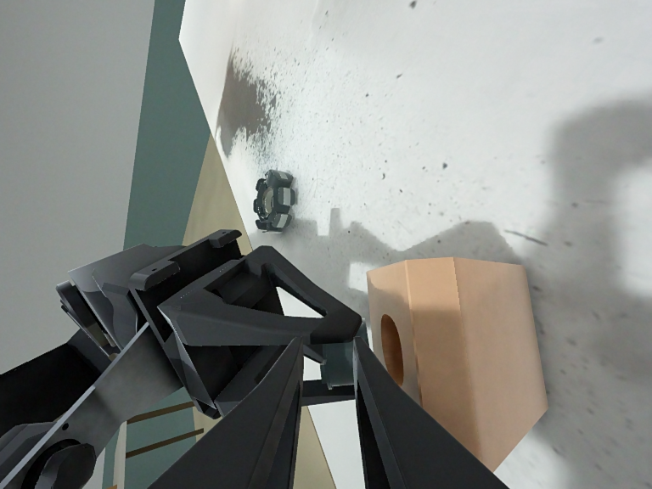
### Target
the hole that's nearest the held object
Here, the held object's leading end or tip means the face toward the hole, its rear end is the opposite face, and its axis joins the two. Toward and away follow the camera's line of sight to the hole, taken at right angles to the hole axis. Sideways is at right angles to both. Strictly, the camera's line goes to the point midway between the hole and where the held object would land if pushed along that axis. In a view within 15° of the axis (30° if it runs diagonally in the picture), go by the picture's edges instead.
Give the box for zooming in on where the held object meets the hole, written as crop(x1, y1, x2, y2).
crop(290, 280, 430, 420)
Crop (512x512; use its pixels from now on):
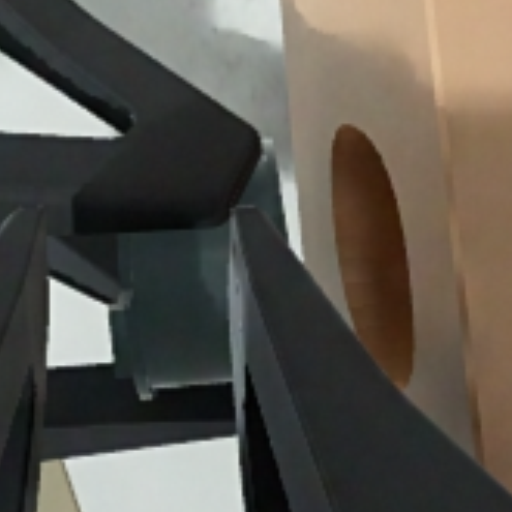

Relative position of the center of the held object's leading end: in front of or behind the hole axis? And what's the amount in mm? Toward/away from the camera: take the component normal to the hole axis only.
behind, 8.1 mm

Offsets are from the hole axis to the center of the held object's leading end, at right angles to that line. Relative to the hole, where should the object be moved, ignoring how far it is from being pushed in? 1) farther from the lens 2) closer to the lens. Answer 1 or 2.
2

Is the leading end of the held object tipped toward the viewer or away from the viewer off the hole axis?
toward

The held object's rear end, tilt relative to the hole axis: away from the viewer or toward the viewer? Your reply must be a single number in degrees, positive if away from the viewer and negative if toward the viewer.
9

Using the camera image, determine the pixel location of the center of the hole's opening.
(366, 247)

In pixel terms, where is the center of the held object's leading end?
(289, 252)

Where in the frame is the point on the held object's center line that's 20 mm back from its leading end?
(138, 267)

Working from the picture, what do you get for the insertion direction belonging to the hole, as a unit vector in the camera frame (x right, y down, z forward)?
[1.00, -0.06, 0.04]

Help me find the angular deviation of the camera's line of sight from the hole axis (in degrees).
76 degrees

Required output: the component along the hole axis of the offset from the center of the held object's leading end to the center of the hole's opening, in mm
8.2 mm

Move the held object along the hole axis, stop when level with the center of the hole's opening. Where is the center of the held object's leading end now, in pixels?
(351, 247)

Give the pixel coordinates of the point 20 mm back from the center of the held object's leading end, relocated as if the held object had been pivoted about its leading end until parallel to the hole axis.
(137, 264)
